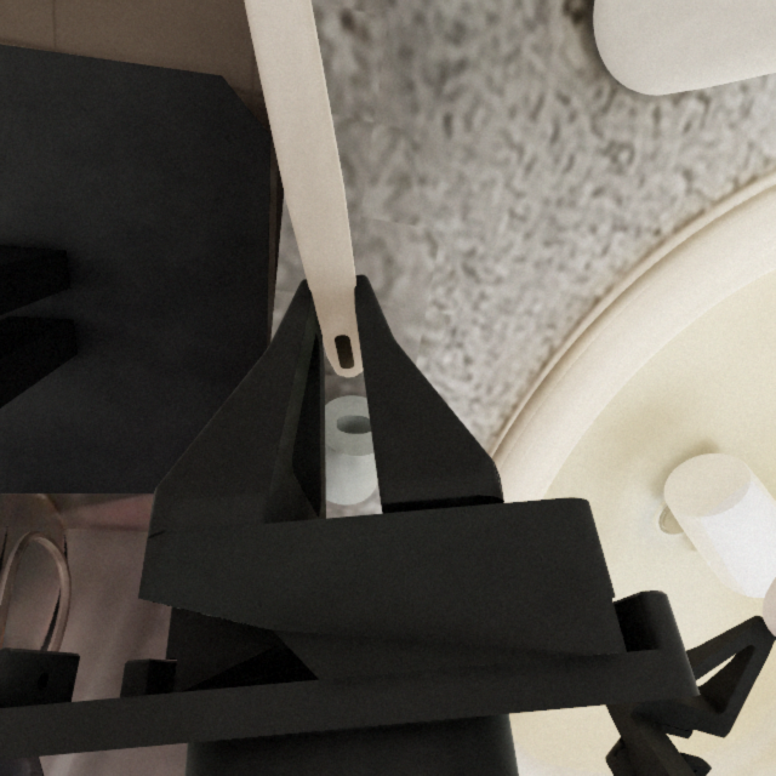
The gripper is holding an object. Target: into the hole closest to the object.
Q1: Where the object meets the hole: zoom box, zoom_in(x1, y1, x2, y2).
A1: zoom_in(240, 260, 480, 500)
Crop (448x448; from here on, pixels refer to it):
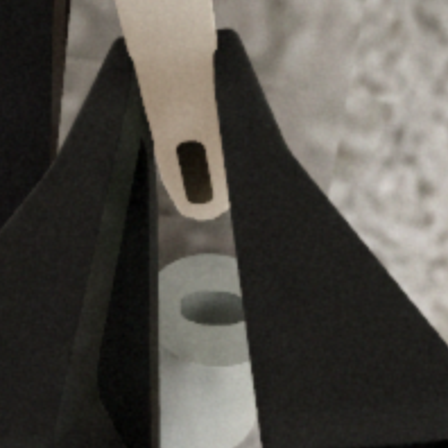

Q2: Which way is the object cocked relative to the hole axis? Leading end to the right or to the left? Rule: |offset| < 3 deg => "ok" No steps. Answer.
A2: right

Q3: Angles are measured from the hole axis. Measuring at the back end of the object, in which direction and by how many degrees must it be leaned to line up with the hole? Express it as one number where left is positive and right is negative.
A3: -11°

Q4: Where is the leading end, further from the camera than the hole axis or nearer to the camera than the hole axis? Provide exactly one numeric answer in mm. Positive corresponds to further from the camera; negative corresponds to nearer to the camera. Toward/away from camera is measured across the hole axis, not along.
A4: 1.8

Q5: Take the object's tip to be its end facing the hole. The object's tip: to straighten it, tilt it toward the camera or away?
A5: Toward, by 11°.

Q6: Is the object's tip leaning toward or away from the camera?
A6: It's leaning away from the camera.

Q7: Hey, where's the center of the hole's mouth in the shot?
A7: [214, 307]

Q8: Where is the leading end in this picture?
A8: [205, 212]

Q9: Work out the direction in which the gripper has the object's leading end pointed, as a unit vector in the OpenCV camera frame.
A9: [0.04, 0.51, 0.86]

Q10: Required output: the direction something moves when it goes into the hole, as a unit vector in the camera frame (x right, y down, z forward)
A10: [-0.17, 0.64, 0.75]

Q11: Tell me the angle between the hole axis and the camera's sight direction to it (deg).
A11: 37 deg

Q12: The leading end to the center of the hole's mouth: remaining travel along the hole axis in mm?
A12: 25.1 mm

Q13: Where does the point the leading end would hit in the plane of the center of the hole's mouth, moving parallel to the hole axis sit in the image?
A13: [191, 296]
